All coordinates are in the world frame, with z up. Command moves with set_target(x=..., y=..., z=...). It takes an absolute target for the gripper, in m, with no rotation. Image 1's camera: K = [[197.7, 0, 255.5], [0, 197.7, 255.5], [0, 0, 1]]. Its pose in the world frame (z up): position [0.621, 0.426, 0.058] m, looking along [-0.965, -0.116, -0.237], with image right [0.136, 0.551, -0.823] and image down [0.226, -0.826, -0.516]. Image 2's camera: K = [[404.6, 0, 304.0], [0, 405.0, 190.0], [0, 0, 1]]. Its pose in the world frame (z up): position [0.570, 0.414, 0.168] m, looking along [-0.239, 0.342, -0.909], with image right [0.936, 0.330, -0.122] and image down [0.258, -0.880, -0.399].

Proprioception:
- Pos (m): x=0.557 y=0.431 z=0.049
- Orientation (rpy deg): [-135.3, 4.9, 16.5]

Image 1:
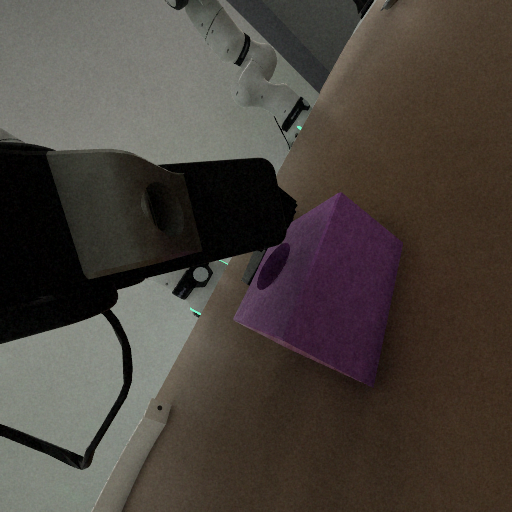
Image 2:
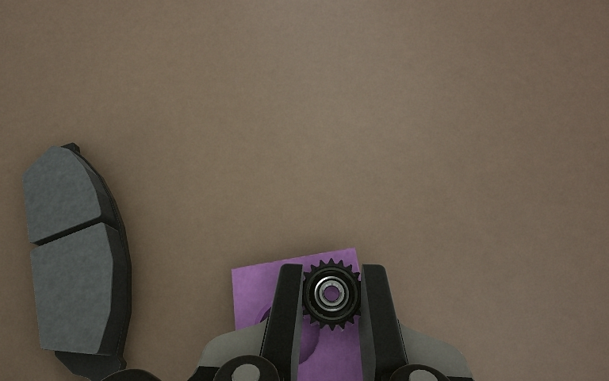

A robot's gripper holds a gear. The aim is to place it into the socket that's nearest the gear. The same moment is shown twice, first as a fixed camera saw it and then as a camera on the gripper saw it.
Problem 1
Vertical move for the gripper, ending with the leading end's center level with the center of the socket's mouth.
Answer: set_target(x=0.557, y=0.431, z=0.039)
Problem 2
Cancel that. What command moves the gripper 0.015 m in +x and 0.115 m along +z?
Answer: set_target(x=0.572, y=0.431, z=0.164)
